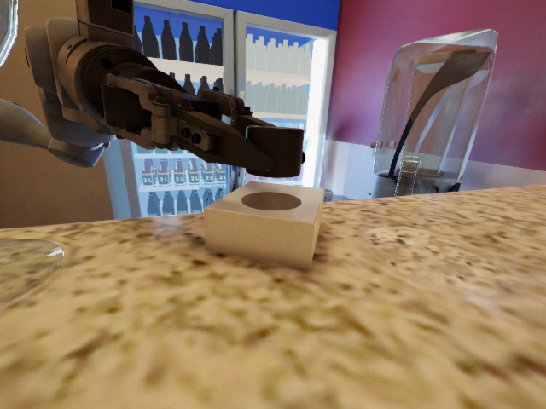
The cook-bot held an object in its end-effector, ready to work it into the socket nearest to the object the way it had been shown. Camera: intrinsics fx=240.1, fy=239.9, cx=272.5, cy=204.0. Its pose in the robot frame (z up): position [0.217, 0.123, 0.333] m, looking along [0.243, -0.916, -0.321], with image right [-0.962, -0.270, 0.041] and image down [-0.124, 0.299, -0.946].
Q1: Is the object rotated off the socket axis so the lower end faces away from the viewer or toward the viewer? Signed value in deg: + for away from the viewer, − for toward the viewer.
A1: 1
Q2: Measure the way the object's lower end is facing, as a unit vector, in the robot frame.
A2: [0.01, -0.01, -1.00]
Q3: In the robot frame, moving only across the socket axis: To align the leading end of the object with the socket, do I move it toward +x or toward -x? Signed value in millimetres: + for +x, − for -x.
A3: 0.2
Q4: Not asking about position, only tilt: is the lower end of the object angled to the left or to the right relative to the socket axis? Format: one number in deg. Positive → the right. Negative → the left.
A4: -1
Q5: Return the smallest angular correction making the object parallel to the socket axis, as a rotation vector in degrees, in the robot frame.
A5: [1, 1, 0]
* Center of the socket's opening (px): x=271, y=200
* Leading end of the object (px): x=273, y=171
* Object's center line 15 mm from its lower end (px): x=274, y=144
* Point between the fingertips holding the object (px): x=290, y=160
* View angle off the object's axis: 78°
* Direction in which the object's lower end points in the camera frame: [-0.05, 0.94, 0.33]
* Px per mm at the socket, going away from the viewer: 0.5
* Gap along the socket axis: 17.0 mm
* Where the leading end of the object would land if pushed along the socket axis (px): x=271, y=200
